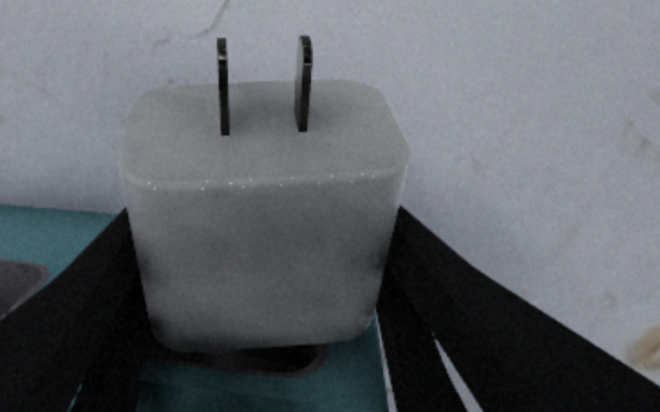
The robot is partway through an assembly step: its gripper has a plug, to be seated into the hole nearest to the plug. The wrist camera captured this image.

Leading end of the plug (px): x=260, y=292
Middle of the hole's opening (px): x=210, y=318
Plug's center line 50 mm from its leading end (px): x=262, y=116
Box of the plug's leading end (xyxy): [149, 238, 378, 359]
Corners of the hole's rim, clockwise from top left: x=132, y=274, x=320, y=293, x=316, y=378, x=78, y=348
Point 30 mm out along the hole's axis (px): x=211, y=194
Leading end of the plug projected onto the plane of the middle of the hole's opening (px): x=259, y=320
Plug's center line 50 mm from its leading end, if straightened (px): x=266, y=72

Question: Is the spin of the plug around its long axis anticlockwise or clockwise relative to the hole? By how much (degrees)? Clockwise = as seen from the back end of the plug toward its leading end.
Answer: Anticlockwise, 12.9°

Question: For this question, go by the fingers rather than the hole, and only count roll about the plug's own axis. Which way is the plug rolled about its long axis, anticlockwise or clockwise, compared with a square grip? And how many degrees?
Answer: Anticlockwise, 2.8°

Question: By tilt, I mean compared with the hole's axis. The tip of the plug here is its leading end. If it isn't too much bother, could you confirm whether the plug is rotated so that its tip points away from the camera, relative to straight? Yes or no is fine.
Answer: Yes

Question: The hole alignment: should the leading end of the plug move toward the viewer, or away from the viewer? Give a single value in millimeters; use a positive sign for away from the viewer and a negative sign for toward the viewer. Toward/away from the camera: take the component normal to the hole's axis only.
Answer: +0.8

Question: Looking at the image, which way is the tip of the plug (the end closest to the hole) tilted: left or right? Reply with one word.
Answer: right

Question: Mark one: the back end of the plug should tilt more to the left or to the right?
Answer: right

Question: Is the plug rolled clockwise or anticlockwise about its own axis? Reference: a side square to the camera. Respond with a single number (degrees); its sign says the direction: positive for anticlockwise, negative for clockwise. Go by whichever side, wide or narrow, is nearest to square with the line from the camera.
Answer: +5.3
